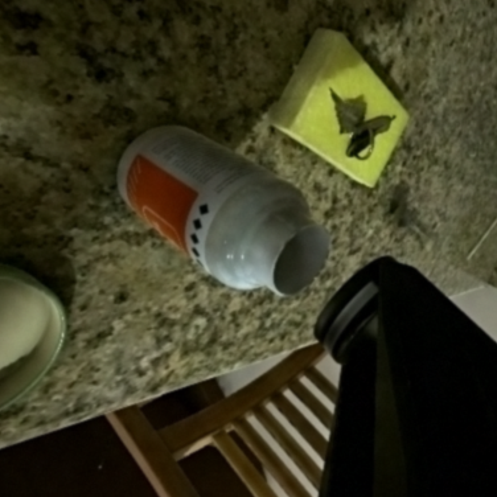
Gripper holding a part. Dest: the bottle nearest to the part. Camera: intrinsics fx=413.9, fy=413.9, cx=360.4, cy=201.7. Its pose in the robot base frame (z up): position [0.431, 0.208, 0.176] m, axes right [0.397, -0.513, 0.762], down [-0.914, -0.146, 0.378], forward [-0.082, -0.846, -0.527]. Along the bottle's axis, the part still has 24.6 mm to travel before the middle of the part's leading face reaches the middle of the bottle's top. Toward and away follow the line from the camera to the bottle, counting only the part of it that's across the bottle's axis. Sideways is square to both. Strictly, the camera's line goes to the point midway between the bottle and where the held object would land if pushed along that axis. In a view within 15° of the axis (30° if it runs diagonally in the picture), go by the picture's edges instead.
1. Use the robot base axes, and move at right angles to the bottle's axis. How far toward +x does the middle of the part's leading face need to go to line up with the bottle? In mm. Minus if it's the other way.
2.2

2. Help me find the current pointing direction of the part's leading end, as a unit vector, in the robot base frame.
[0.24, 0.09, -0.97]

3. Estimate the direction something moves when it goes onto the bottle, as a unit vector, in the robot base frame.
[0.00, 0.00, -1.00]

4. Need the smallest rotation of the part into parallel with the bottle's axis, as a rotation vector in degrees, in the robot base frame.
[-5, 14, 0]

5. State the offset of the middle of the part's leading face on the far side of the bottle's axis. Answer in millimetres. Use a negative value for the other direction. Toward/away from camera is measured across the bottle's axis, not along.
5.5

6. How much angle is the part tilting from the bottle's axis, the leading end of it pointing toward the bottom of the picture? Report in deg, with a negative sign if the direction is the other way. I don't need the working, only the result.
-11

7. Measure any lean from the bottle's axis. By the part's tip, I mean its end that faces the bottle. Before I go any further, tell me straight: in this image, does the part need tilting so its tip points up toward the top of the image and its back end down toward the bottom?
No

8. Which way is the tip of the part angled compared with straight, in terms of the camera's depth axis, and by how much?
Toward the camera, 10°

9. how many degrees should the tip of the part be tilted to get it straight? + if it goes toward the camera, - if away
-10°
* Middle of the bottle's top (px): (302, 260)
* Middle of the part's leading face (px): (354, 296)
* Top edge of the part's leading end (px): (392, 256)
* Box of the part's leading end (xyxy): [312, 254, 393, 337]
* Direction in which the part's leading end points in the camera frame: [-0.69, -0.60, 0.41]
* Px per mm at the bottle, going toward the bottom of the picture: 2.6
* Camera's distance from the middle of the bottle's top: 16.4 cm
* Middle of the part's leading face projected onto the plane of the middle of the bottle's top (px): (308, 265)
